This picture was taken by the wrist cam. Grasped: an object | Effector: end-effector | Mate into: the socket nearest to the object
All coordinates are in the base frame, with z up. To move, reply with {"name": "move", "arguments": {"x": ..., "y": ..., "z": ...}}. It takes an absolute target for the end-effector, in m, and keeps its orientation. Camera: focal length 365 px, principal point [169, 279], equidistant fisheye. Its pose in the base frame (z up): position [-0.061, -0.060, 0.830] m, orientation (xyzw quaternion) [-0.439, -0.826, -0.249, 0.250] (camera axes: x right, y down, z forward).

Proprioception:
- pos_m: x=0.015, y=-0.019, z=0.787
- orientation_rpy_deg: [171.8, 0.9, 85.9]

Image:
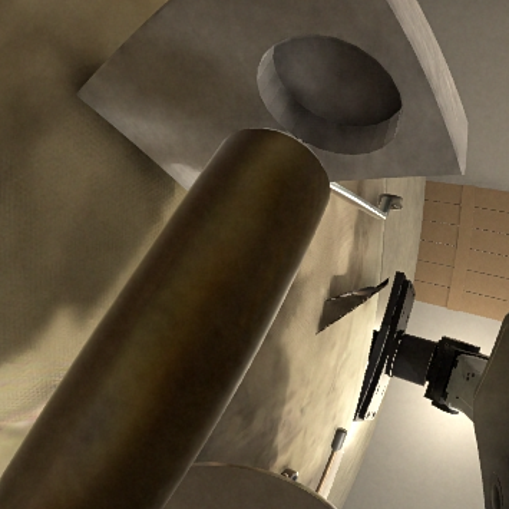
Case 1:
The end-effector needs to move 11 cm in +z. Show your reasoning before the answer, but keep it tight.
Now at x=0.015, y=-0.019, z=0.787
Move by x=0.000, y=0.000, z=0.110
x: 0.015 + 0.000 = 0.015
y: -0.019 + 0.000 = -0.019
z: 0.787 + 0.110 = 0.897
Answer: {"name": "move", "arguments": {"x": 0.015, "y": -0.019, "z": 0.897}}
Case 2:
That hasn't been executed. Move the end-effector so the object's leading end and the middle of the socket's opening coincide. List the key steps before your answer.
Now at x=0.015, y=-0.019, z=0.787
Move by x=-0.010, y=-0.011, z=0.015
x: 0.015 - 0.010 = 0.005
y: -0.019 - 0.011 = -0.030
z: 0.787 + 0.015 = 0.802
Answer: {"name": "move", "arguments": {"x": 0.005, "y": -0.030, "z": 0.802}}
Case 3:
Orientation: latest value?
[171.8, 0.9, 85.9]
